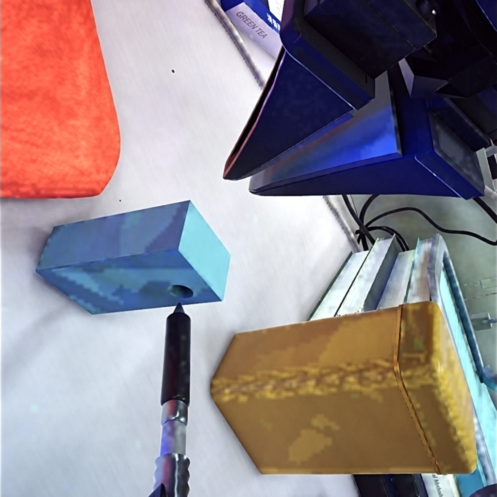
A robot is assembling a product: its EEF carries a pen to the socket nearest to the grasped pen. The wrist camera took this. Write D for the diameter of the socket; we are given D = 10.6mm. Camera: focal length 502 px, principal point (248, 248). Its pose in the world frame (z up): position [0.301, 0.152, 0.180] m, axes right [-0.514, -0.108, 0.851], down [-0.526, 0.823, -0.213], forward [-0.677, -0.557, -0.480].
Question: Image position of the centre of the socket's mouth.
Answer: (180, 291)
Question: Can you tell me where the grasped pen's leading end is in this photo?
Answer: (179, 303)
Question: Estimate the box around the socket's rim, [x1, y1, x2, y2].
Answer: [167, 284, 193, 298]
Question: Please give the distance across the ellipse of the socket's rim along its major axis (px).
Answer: 26
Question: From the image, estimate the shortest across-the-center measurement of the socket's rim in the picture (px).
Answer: 12
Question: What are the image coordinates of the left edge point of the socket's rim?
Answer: (167, 288)
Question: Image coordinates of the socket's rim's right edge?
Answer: (193, 294)
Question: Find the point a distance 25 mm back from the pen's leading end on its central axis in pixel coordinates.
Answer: (177, 347)
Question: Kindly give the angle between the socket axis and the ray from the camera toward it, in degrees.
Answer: 61.6
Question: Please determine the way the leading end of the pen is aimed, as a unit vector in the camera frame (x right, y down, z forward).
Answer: [-0.08, -0.58, 0.81]
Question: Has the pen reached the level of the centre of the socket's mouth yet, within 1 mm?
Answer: yes
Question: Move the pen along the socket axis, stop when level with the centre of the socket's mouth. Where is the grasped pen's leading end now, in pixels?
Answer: (179, 301)
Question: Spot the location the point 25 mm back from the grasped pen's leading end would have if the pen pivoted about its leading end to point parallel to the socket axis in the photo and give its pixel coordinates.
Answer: (166, 359)
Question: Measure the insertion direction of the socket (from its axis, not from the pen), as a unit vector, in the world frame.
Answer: [-0.02, -1.00, 0.00]
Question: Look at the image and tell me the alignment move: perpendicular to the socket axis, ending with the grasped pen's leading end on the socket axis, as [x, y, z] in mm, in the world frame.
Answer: [6.9, -0.1, 5.7]
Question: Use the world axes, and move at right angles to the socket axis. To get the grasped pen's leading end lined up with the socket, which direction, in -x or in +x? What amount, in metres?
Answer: 0.007 m +x
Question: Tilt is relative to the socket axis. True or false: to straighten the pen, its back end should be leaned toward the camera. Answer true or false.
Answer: false
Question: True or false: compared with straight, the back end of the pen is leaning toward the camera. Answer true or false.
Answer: true
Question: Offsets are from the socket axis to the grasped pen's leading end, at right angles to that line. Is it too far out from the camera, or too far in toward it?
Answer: Too far out from the camera, 9 mm.
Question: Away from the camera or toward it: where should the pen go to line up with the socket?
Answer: Toward it
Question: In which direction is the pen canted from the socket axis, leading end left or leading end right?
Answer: left
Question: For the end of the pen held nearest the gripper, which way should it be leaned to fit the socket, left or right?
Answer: left
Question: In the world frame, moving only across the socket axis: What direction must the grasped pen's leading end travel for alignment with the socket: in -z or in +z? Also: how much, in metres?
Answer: 0.006 m +z
